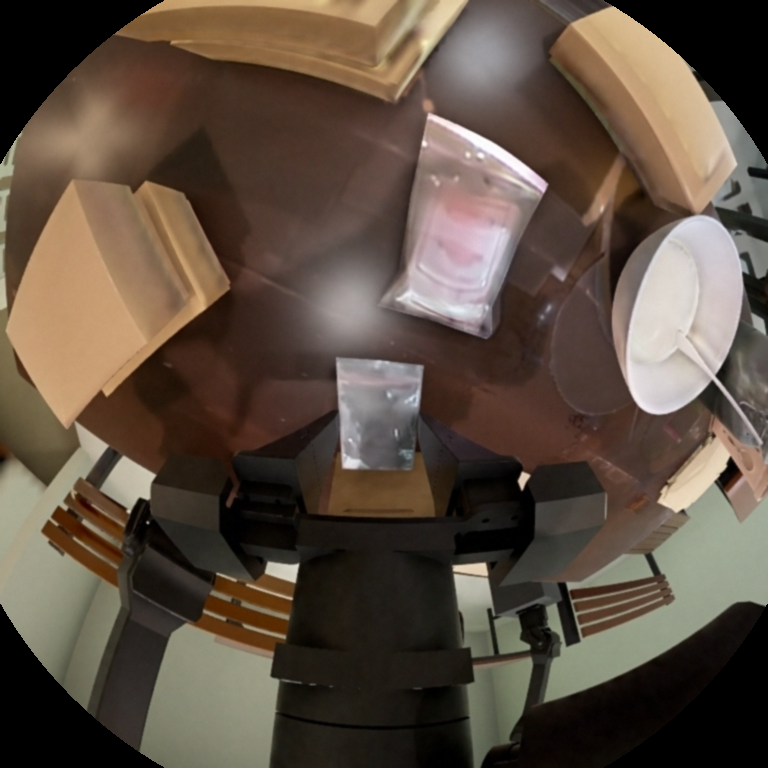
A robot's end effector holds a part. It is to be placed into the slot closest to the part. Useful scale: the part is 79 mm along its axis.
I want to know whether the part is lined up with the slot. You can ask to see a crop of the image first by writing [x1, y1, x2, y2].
[280, 350, 490, 560]
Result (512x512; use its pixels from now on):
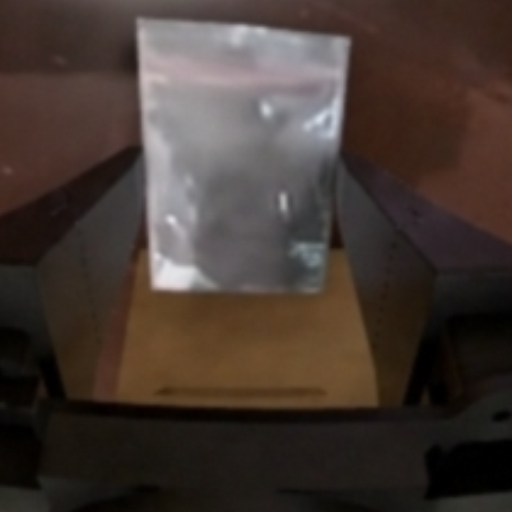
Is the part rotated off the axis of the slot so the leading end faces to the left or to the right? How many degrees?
left, 1°
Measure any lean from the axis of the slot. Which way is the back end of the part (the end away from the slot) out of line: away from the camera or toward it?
Away from the camera
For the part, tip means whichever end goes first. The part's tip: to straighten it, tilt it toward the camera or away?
Away, by 8°.
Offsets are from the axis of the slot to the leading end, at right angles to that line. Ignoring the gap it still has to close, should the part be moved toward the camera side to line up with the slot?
Yes
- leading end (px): (237, 292)
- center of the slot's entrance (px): (240, 393)
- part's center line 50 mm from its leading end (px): (237, 132)
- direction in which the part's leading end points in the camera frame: [-0.01, 0.92, 0.40]
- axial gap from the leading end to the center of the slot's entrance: 26.0 mm
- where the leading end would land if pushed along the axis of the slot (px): (239, 349)
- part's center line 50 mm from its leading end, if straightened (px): (233, 148)
